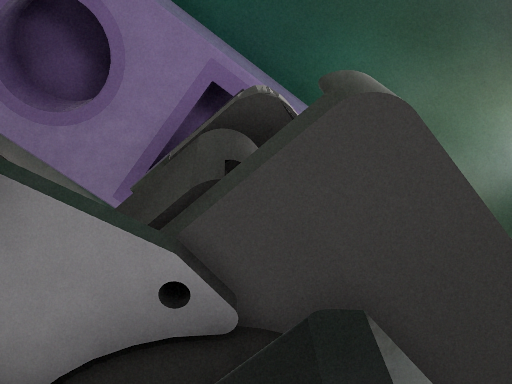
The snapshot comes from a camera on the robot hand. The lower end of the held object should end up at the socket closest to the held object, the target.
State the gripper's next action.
Roll the held object 12° anticlockwise, as seen from its tail end. Move the held object 4 mm to the left and 3 mm further from the camera. Then push it straight in.
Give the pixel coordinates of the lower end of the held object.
(225, 180)
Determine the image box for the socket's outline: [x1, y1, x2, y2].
[132, 80, 303, 250]
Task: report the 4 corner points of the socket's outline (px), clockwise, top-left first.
(212, 80), (303, 148), (221, 250), (132, 191)
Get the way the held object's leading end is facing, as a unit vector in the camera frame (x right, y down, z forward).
[-0.04, -0.37, 0.93]
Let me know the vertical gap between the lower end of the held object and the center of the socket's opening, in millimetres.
21
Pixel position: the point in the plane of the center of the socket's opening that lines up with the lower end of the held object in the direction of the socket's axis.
(227, 163)
